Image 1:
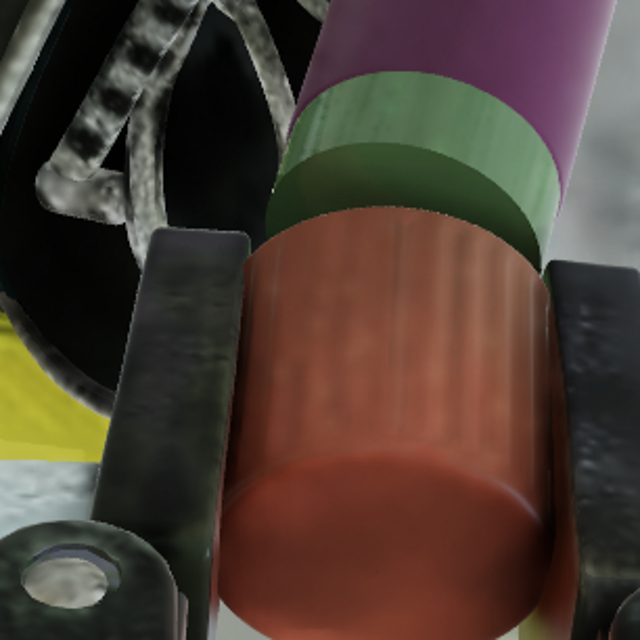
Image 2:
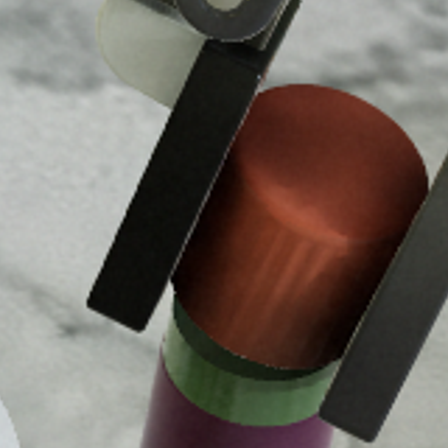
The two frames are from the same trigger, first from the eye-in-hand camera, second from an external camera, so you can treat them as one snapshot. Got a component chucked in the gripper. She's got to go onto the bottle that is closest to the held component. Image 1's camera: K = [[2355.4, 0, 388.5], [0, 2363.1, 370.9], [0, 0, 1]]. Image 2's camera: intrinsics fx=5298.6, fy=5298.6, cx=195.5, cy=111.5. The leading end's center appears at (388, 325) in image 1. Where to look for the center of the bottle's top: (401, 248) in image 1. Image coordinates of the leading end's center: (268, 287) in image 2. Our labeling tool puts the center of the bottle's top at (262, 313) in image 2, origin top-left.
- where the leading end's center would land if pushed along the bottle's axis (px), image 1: (406, 265)
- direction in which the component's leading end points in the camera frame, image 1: [0.03, -0.74, 0.67]

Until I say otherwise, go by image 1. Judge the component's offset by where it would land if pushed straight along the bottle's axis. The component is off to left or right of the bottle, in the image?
Right

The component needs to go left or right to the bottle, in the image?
Left

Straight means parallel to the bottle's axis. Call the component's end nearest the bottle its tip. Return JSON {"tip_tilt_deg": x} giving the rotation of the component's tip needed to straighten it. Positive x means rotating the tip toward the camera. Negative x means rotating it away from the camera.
{"tip_tilt_deg": 3}
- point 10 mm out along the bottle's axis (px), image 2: (274, 252)
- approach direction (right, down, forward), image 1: [0.21, -0.73, 0.65]
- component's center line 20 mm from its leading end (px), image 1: (378, 547)
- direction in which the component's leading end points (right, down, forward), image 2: [-0.30, 0.66, 0.69]
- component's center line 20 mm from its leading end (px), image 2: (325, 170)

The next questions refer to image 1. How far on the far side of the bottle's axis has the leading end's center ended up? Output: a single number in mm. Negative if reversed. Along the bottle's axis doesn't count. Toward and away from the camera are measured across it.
2

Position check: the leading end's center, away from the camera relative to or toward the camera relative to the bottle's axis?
away
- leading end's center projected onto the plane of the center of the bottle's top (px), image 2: (261, 324)

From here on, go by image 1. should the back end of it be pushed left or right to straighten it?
left

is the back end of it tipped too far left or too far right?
right
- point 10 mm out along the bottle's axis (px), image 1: (372, 349)
